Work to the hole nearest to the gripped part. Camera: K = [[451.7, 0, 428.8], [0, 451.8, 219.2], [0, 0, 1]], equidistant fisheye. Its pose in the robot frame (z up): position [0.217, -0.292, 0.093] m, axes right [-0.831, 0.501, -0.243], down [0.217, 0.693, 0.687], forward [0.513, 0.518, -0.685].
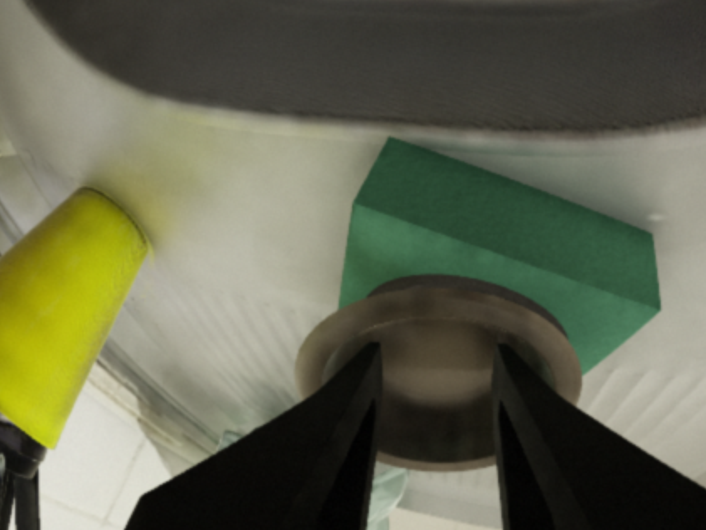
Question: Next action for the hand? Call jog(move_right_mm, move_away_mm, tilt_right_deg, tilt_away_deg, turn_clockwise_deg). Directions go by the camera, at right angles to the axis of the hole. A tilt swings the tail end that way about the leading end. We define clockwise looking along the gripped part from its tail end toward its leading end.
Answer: jog(5.6, 8.6, -9, 17, 0)

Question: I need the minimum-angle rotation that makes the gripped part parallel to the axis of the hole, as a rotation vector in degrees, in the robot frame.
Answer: [-8, 18, 0]

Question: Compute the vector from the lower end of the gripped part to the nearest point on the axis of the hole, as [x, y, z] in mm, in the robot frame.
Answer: [0.5, 10.2, 0.0]

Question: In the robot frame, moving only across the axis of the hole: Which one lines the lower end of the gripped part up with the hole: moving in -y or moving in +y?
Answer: +y

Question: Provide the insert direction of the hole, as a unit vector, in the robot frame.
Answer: [0.00, 0.00, -1.00]
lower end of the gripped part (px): (439, 352)
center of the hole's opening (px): (462, 341)
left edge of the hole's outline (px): (373, 318)
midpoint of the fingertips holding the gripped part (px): (437, 361)
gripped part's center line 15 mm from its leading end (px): (437, 396)
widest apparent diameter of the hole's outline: 185 px
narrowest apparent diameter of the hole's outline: 93 px
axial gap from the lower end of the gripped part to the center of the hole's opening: 10 mm
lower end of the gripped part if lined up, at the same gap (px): (455, 371)
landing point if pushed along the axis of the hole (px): (447, 322)
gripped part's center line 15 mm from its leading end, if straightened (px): (425, 403)
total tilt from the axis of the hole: 20°
